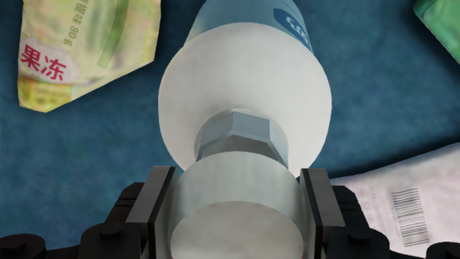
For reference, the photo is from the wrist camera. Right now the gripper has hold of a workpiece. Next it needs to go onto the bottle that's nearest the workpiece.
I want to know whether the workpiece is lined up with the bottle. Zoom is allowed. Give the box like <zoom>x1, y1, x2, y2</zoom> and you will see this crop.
<zoom>130, 39, 350, 259</zoom>
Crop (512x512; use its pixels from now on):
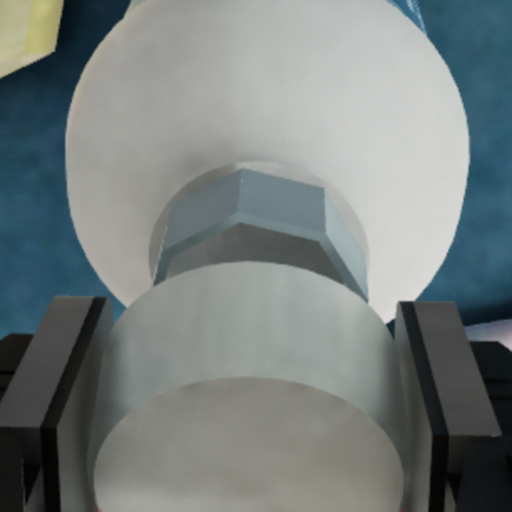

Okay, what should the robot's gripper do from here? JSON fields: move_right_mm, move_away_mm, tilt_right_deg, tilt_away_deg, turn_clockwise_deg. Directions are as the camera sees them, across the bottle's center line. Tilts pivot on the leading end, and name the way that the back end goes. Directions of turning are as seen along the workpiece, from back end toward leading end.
{"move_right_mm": 0.1, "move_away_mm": 1.7, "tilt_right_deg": -2, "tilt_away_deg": -11, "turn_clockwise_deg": 0}
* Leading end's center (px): [250, 376]
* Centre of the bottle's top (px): [255, 313]
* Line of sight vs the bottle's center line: 31.0°
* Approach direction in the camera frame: [0.05, -0.44, 0.90]
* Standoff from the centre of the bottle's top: 17.7 mm
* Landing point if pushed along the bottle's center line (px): [255, 302]
